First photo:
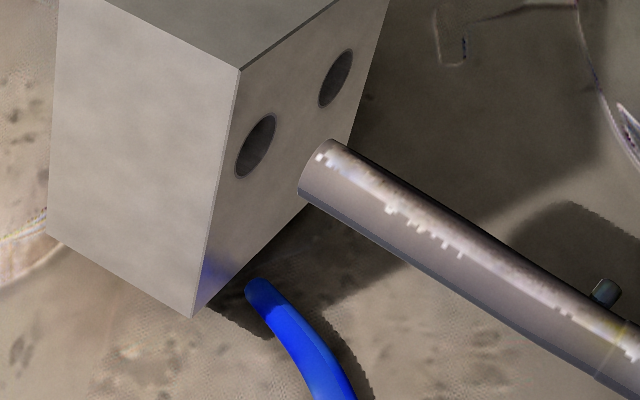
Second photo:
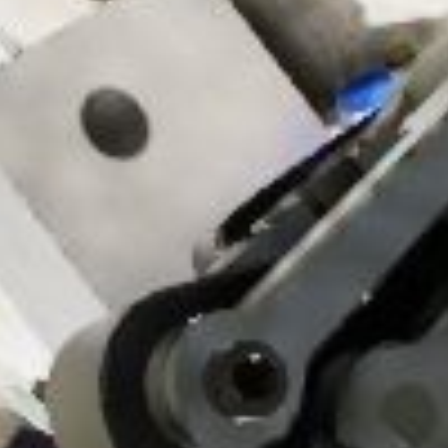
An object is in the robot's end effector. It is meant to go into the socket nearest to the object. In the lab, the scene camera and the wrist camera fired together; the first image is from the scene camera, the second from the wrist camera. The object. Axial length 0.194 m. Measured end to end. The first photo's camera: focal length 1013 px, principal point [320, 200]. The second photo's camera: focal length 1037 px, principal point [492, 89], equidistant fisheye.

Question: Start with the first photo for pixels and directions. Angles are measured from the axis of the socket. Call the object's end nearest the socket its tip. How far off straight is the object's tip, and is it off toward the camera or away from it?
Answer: 2°, toward the camera

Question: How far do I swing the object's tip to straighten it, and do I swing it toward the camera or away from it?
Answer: 2°, away from the camera

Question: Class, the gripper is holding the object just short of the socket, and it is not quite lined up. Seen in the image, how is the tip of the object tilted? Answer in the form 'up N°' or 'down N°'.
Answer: up 3°

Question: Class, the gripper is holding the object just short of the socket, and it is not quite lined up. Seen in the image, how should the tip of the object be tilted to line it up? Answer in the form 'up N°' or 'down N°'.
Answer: down 3°

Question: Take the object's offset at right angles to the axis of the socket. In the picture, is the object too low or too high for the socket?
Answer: It's too high in the picture.
